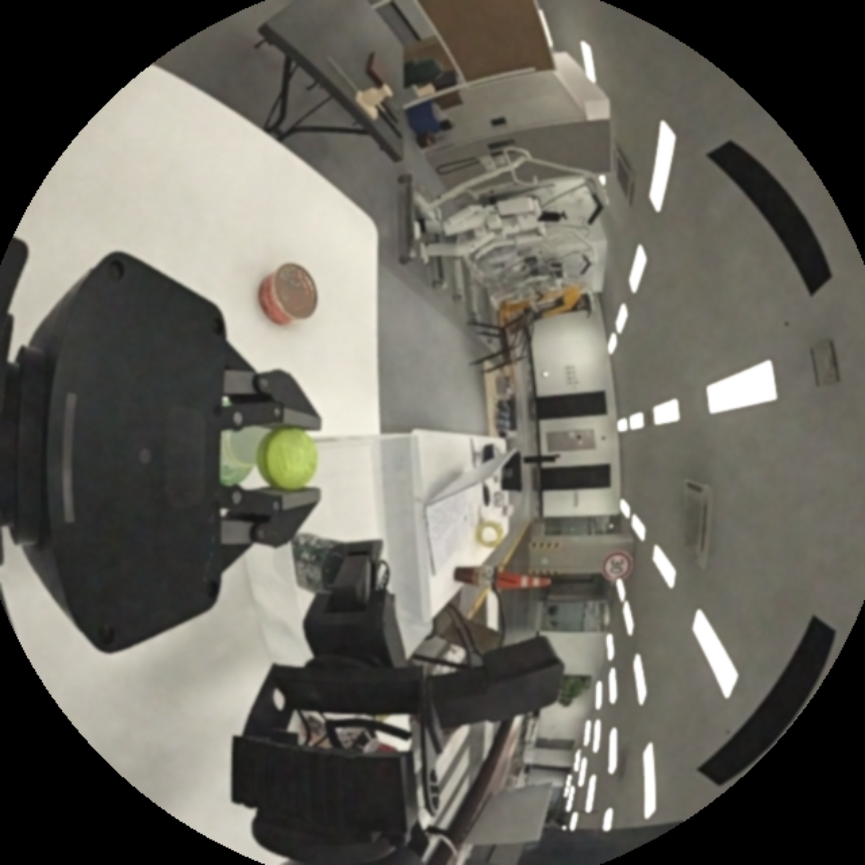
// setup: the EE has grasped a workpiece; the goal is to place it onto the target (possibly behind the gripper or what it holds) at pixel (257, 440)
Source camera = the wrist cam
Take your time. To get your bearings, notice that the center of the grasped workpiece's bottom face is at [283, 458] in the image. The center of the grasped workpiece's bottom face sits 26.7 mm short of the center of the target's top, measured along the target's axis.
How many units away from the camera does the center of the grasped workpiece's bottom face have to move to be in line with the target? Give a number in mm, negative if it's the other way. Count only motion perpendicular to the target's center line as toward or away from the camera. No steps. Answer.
2.6
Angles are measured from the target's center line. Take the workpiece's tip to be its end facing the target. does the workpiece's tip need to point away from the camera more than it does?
no
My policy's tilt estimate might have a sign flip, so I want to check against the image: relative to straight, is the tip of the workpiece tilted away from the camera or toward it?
The tip is tilted away from the camera.
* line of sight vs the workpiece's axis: 26°
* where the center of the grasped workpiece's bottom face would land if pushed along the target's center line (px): [254, 459]
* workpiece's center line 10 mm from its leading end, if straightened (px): [295, 458]
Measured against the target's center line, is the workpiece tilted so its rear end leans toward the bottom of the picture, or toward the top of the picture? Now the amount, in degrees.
0°
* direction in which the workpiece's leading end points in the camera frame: [-0.80, 0.06, 0.60]
